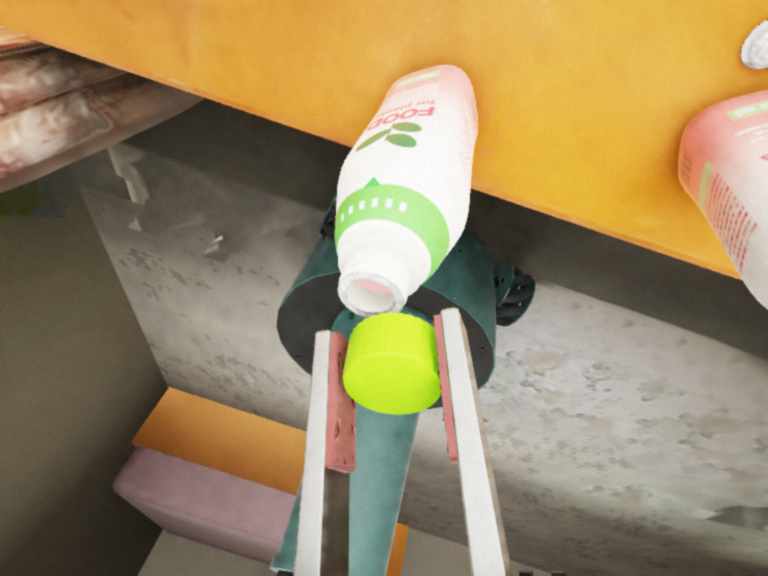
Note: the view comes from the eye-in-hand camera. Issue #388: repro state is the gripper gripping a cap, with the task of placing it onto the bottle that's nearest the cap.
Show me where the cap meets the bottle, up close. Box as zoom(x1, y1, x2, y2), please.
zoom(260, 180, 490, 410)
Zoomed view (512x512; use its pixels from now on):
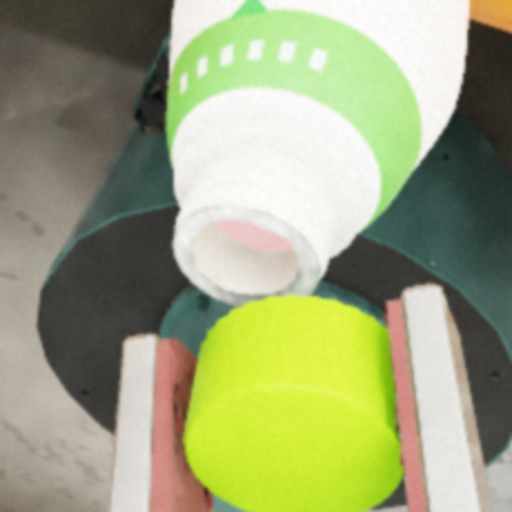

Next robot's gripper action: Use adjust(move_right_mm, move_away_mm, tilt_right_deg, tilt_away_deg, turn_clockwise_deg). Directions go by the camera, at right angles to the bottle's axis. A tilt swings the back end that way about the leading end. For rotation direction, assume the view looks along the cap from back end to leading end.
adjust(-13.5, 0.2, -6, 8, 0)

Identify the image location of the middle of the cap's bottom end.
[302, 371]

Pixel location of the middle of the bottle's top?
[245, 261]

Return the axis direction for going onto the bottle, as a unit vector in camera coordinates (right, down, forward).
[0.22, -0.70, 0.68]

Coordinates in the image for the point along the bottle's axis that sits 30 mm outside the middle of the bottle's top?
[193, 414]

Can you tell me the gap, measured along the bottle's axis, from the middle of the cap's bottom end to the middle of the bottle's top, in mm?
18.0

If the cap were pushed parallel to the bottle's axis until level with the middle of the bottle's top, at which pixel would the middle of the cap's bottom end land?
[324, 283]

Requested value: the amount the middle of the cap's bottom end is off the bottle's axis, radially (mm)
13.5
